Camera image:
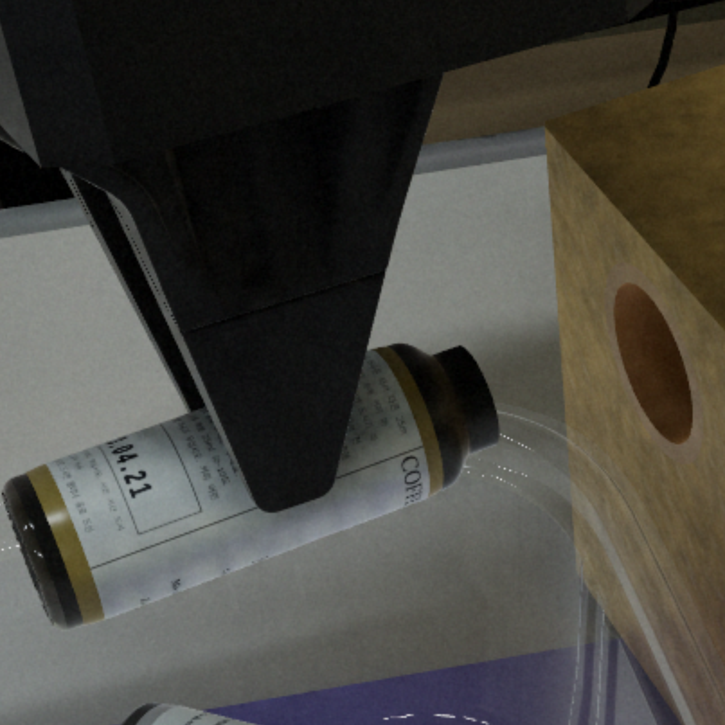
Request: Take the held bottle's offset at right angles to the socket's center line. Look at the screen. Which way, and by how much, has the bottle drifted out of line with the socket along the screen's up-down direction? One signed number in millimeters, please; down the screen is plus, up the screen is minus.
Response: -4.5 mm
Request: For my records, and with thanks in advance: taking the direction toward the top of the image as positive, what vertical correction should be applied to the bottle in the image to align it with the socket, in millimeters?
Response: -4.5 mm
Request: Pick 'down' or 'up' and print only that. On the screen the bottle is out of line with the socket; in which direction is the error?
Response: up
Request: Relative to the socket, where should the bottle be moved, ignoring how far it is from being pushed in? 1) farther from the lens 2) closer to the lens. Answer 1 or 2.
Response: 1
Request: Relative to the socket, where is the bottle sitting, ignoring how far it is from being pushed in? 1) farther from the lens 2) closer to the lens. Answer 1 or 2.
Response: 2
